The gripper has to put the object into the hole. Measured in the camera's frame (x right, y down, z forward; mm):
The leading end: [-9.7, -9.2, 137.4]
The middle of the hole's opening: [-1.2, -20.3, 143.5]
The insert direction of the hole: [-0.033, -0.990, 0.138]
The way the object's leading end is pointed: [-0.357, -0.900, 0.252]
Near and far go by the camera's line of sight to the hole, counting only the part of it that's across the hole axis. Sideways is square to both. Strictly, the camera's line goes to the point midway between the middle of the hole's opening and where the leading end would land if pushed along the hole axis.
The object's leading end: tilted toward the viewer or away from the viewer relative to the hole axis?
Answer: away
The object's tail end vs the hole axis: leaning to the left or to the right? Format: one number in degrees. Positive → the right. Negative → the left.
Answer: 19
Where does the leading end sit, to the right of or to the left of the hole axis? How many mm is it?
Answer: left, 9.1 mm
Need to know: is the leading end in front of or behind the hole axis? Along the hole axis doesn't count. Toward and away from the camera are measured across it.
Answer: in front
